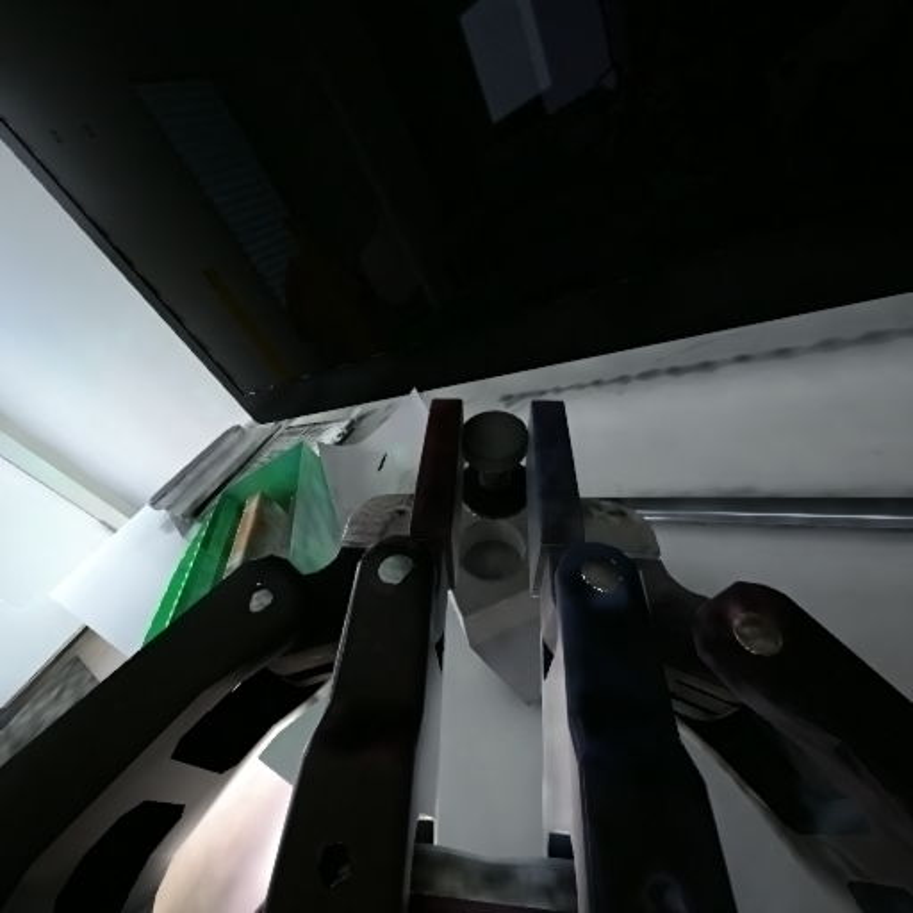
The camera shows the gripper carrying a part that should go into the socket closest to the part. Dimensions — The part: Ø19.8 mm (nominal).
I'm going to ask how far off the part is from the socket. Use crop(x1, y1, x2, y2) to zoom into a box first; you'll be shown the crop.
crop(390, 440, 600, 650)
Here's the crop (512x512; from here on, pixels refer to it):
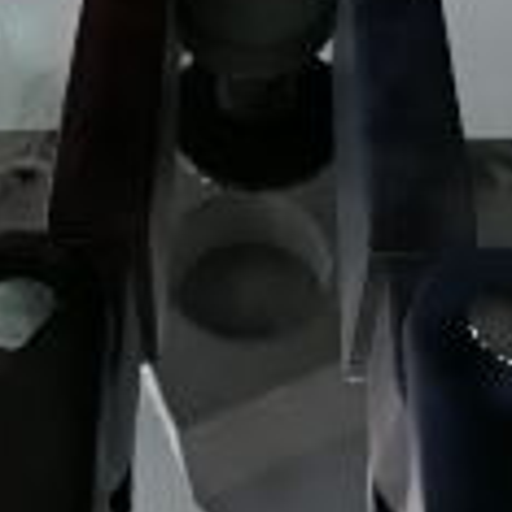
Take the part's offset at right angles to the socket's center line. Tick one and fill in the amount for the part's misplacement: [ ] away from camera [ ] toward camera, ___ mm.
Away from camera, 2.7 mm
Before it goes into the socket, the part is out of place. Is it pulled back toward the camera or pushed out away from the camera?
Pushed out
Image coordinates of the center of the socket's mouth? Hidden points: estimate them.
(245,260)
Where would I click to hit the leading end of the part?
(257,121)
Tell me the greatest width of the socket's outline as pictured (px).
168 px
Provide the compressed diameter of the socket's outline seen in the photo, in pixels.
149 px
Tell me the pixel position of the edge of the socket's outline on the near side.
(250,341)
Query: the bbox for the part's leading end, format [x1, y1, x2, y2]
[166, 52, 349, 198]
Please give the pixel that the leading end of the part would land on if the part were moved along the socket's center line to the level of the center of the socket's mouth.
(264,241)
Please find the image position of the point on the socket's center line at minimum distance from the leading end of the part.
(234,142)
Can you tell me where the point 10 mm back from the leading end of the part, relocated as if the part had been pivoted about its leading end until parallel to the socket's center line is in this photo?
(253,63)
